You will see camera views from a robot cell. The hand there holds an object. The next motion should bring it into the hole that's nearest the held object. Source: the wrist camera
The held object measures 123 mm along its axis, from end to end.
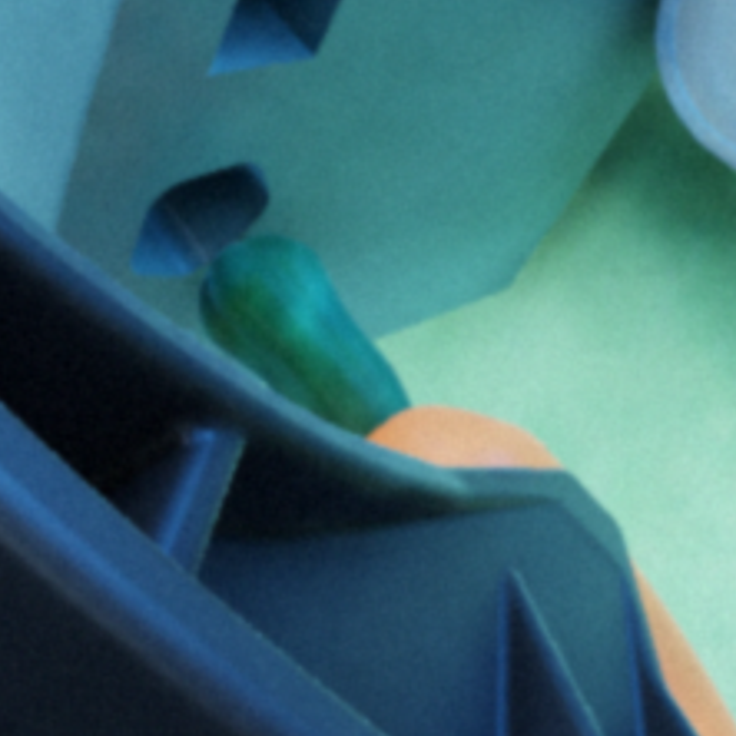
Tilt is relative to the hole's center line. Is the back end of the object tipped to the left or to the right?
right
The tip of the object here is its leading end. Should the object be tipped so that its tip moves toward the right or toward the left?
Its tip should move toward the right.
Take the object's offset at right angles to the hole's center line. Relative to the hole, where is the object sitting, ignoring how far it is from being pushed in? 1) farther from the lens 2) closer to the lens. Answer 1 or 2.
1
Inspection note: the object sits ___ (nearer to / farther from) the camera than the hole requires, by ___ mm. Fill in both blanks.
Farther from, 7 mm
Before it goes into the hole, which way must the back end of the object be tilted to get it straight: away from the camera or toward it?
The back end must be tilted 5.7° toward the camera.
